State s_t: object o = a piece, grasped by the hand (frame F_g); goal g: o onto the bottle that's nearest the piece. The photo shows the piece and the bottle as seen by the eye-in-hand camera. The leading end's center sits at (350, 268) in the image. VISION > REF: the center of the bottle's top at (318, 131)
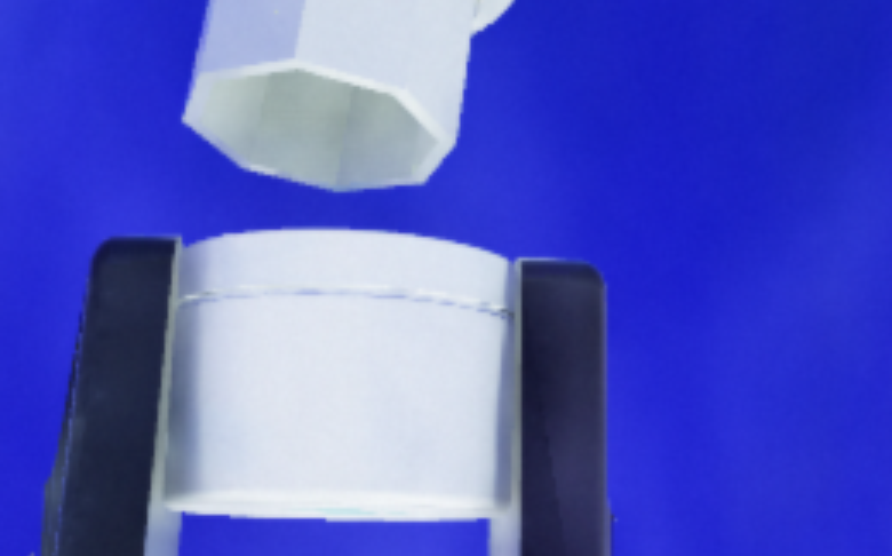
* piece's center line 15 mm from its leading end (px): (343, 443)
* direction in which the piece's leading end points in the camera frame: [0.02, -0.98, 0.22]
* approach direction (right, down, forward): [0.11, -0.92, 0.38]
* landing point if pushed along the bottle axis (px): (371, 138)
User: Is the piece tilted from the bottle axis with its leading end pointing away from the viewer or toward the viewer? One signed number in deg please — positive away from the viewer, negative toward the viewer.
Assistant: -9
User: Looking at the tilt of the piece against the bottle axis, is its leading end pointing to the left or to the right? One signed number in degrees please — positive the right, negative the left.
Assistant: -7
